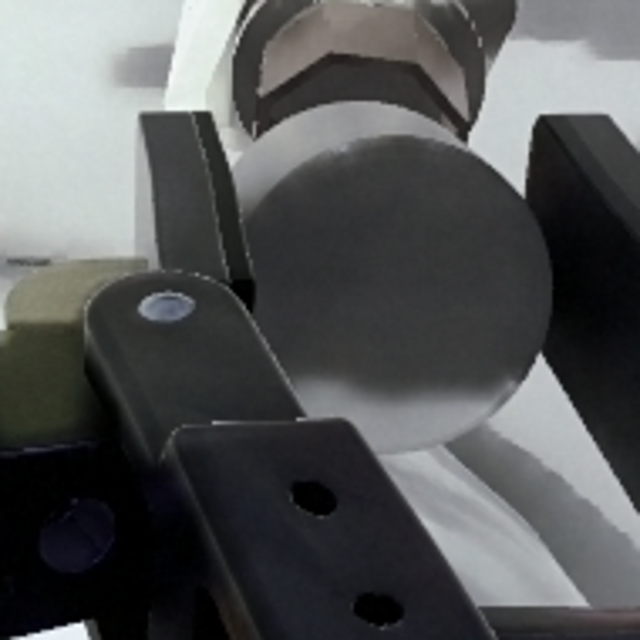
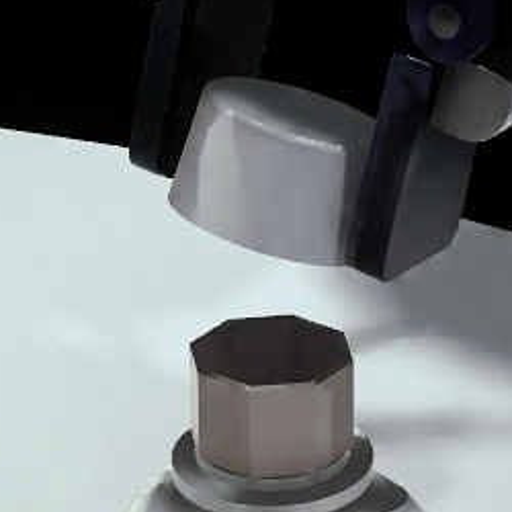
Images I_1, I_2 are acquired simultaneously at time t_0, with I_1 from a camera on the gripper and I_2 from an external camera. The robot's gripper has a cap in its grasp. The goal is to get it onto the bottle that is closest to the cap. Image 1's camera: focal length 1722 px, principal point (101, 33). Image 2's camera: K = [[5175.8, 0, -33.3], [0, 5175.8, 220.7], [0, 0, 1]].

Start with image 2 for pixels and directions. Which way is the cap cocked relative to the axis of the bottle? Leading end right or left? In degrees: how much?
left, 18 degrees
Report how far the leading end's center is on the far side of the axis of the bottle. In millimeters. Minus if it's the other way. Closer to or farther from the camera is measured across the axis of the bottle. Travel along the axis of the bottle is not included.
0.5
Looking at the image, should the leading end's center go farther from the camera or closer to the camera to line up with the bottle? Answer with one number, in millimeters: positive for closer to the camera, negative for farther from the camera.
0.5
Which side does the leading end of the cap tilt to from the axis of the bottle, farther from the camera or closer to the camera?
closer
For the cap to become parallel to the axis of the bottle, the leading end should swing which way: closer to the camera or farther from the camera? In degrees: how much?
farther, 11 degrees
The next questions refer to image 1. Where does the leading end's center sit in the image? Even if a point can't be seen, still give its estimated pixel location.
(355, 250)
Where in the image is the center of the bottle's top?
(358, 152)
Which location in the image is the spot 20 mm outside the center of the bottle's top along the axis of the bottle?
(359, 249)
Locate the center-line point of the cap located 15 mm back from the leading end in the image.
(386, 290)
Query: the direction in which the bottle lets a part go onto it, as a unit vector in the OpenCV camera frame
[0.13, -0.43, 0.89]
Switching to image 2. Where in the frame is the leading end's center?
(266, 226)
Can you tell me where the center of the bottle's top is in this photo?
(270, 351)
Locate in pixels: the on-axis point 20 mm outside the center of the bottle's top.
(268, 231)
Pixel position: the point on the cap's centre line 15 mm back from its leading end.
(296, 131)
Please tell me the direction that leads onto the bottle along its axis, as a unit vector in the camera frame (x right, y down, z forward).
[0.04, 0.89, 0.45]
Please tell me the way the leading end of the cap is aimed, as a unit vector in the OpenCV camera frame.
[-0.27, 0.92, 0.27]
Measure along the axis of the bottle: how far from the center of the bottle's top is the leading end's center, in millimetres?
20.6 mm
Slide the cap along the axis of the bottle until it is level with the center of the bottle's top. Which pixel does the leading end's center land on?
(269, 350)
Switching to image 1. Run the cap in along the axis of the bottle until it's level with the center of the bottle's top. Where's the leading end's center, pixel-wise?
(354, 149)
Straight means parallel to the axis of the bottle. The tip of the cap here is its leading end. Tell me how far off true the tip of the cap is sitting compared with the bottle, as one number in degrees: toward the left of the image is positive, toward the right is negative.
10°
